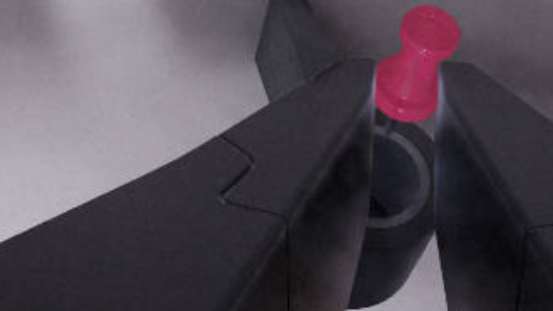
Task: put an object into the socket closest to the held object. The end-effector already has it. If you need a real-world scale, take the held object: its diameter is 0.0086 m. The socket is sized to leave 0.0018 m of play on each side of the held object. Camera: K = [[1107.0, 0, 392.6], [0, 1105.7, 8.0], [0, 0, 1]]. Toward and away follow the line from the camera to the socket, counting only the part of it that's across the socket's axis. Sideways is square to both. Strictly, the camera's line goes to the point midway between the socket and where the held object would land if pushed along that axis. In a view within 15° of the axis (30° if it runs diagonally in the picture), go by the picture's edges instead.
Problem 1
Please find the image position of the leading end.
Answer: (383, 140)

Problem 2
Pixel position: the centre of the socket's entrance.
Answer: (372, 174)

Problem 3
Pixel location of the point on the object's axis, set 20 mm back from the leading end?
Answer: (424, 45)

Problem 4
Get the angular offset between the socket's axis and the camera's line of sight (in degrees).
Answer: 33°

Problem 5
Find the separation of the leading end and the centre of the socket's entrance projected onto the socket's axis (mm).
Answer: 1.1 mm

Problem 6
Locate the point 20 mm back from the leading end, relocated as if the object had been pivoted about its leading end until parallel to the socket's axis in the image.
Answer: (426, 46)

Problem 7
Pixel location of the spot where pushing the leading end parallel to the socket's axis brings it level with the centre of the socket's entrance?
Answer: (381, 145)

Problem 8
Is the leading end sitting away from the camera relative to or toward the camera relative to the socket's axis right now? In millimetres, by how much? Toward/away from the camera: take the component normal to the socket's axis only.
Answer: away, 4.5 mm

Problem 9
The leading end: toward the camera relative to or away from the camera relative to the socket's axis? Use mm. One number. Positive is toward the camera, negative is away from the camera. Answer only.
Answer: -4.5
